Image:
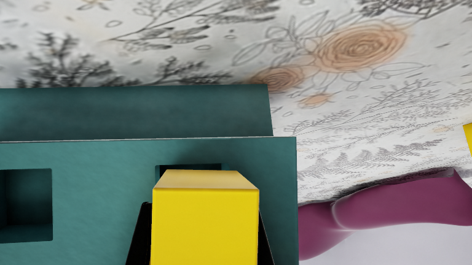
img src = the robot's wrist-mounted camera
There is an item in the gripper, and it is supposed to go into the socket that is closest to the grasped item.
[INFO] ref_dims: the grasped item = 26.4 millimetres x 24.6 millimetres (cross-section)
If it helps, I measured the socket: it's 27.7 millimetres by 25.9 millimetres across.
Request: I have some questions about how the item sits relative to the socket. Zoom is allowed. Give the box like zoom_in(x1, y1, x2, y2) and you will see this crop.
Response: zoom_in(110, 75, 300, 265)
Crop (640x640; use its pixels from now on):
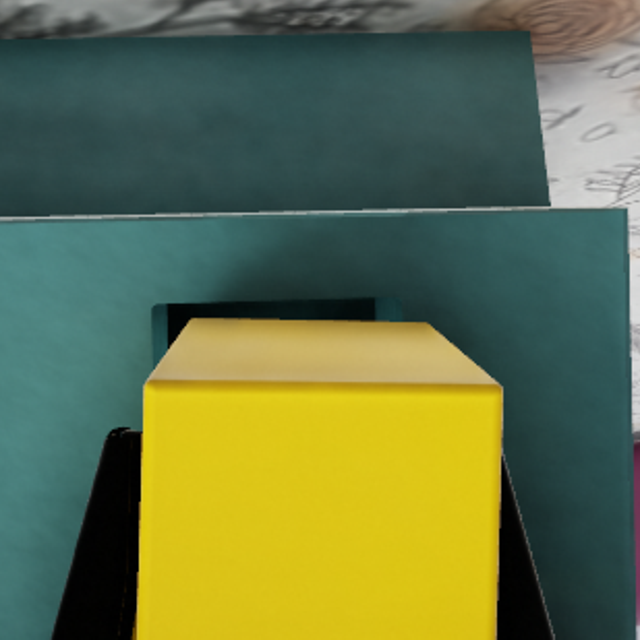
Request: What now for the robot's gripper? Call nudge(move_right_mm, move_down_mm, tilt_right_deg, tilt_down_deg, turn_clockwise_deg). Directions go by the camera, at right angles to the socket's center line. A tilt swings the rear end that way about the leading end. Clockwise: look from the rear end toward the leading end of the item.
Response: nudge(-2.9, -1.4, 2, 0, -3)
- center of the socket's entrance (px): [280, 416]
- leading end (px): [307, 430]
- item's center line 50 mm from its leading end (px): [322, 550]
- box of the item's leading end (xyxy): [182, 317, 429, 542]
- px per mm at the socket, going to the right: 9.1
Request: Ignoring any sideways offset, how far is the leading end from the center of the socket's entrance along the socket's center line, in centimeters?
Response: Unclear from nearly end-on: probably 0.00 to 0.90 cm. A side view would help.
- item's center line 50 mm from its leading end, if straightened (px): [341, 546]
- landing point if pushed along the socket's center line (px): [306, 428]
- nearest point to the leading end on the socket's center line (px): [281, 418]
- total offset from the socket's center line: 0.32 cm
